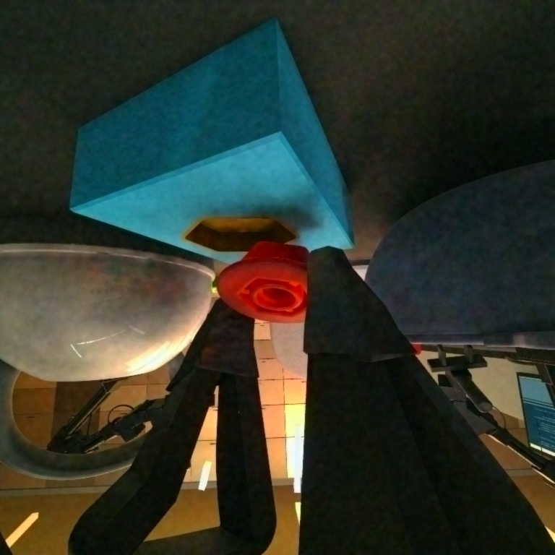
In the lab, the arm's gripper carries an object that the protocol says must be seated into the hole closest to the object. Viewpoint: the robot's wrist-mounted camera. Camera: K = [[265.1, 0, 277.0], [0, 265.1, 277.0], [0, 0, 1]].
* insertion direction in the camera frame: [-0.04, -0.98, 0.18]

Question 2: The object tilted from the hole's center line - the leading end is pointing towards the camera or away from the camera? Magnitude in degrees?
away, 23 deg

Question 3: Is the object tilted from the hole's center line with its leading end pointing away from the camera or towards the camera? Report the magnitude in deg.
away, 23 deg
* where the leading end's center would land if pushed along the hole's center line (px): (279, 244)
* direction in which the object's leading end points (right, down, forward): [0.11, -0.82, 0.56]

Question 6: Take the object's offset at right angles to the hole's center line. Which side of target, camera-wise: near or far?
Far.

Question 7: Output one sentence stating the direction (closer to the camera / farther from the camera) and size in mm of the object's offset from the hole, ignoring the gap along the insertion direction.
The object is 7 mm farther from the camera.
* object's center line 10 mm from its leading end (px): (276, 292)
